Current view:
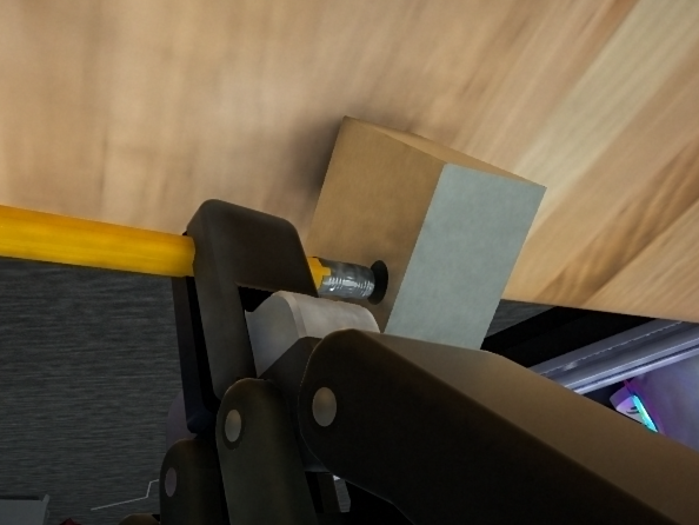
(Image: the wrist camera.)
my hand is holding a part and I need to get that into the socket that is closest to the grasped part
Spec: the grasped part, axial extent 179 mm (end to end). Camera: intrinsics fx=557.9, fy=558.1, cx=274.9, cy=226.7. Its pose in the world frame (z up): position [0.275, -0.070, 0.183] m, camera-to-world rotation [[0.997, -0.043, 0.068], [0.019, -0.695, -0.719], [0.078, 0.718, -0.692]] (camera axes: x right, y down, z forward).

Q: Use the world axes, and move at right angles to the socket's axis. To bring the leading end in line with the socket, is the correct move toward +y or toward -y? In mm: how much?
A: 0.0 mm
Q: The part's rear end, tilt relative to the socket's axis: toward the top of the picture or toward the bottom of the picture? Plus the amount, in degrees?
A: Down, 1 deg
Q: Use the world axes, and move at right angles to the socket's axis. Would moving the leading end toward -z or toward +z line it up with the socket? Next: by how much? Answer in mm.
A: -z, 0.8 mm
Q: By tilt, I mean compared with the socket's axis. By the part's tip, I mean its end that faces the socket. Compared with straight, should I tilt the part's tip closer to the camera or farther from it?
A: Closer to the camera.
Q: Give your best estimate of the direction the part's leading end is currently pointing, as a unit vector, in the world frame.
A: [0.83, -0.51, -0.23]
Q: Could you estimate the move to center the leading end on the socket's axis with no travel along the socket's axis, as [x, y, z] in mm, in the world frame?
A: [0.0, 0.0, -0.8]
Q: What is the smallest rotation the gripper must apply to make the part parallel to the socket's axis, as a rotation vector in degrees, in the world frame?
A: [-4, -13, 13]
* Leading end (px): [363, 282]
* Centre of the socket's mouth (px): [376, 282]
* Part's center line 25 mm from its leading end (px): [276, 270]
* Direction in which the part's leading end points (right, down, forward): [0.80, 0.16, 0.58]
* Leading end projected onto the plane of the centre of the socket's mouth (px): [377, 285]
